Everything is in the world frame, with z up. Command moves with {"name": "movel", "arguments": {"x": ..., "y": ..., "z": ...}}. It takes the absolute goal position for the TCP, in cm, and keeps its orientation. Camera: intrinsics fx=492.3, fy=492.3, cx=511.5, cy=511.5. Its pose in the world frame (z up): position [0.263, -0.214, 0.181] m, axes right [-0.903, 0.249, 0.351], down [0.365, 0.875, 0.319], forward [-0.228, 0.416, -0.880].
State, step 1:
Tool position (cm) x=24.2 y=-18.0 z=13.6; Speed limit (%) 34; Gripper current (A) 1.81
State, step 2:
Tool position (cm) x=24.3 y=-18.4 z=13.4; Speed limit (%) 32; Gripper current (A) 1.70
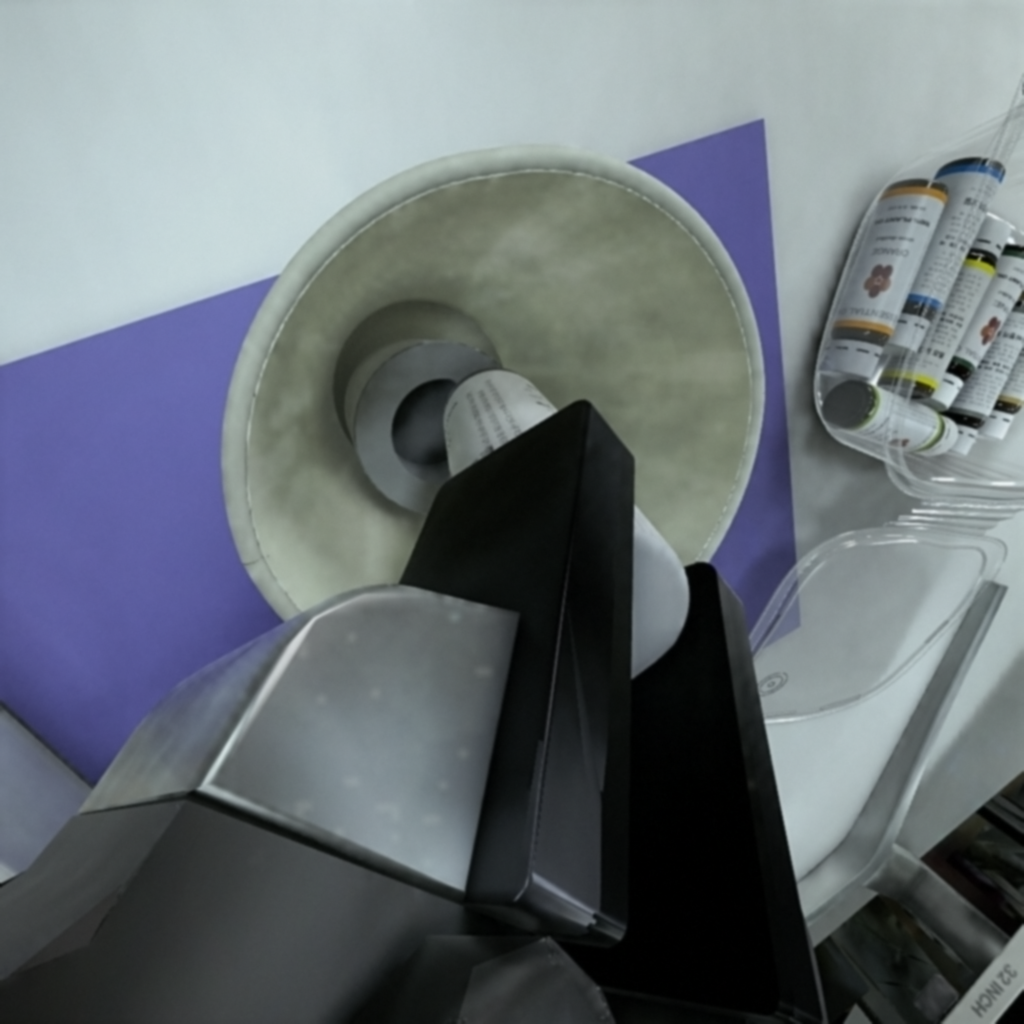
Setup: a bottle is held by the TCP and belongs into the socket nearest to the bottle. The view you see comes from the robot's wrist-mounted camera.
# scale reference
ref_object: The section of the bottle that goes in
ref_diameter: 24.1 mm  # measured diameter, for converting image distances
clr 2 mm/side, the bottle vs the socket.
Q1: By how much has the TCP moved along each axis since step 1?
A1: x=0.1 y=-0.4 z=-0.2
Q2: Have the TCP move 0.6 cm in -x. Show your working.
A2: Now at x=24.3 y=-18.4 z=13.4
Move by x=-0.6 y=0.0 z=0.0
x: 24.3 - 0.6 = 23.7
y: -18.4 + 0.0 = -18.4
z: 13.4 + 0.0 = 13.4
Answer: {"name": "movel", "arguments": {"x": 23.7, "y": -18.4, "z": 13.4}}
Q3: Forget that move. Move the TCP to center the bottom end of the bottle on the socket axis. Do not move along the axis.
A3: {"name": "movel", "arguments": {"x": 25.3, "y": -18.0, "z": 13.4}}
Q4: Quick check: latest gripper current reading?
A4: 1.70 A
